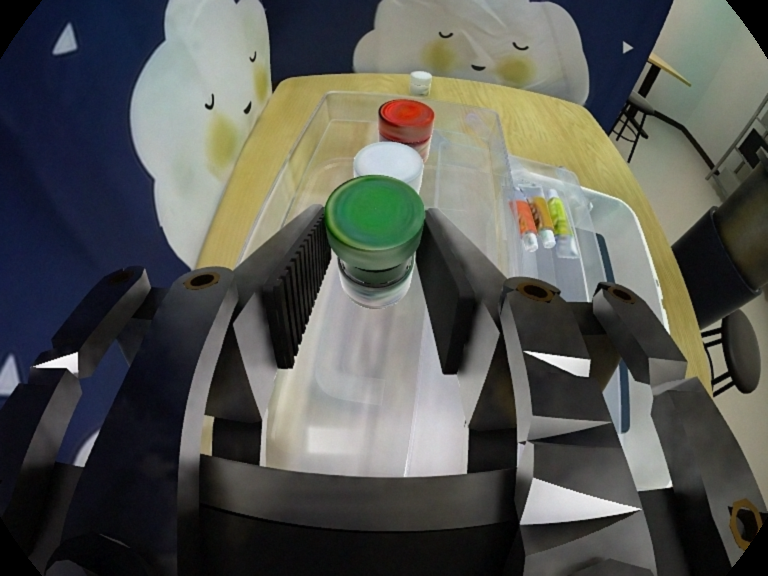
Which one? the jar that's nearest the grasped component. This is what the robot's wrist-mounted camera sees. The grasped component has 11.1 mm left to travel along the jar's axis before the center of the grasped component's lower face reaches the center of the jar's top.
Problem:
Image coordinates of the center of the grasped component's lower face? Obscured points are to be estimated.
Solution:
x=374, y=229

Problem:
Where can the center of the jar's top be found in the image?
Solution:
x=375, y=241

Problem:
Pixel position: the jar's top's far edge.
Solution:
x=375, y=214

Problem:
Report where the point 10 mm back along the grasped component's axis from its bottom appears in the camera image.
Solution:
x=374, y=211

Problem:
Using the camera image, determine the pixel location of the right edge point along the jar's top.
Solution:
x=411, y=241

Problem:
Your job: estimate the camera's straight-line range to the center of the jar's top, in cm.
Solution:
12.1 cm

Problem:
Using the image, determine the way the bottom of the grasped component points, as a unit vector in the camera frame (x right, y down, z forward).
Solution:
[-0.03, 0.44, 0.90]

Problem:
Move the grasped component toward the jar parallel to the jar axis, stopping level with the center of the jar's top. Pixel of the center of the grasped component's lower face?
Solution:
x=374, y=247

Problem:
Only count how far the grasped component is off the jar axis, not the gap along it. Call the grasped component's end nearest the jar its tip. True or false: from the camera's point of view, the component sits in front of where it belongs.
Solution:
True

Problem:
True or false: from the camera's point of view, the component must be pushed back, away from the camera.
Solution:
True
